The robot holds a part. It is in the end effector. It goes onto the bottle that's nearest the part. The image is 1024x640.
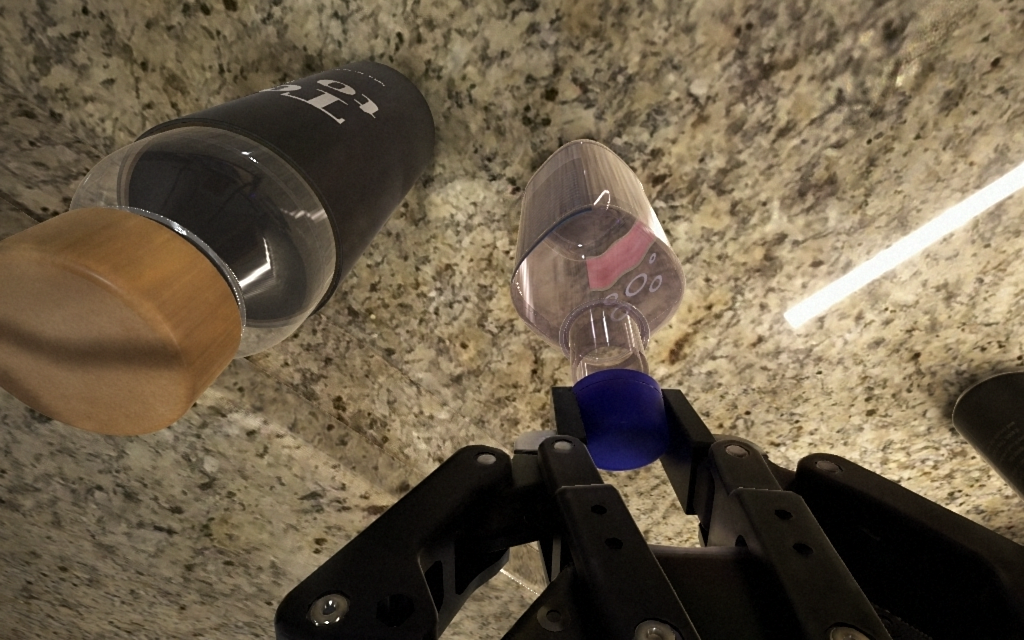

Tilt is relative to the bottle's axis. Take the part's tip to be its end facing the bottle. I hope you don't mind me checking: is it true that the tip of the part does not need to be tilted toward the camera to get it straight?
Yes
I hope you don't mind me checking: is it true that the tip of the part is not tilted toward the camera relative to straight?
No
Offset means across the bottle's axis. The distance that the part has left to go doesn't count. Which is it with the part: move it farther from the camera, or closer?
Move it closer to the camera, 5.8 mm.
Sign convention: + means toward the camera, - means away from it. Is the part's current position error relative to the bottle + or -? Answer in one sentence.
The error is -.
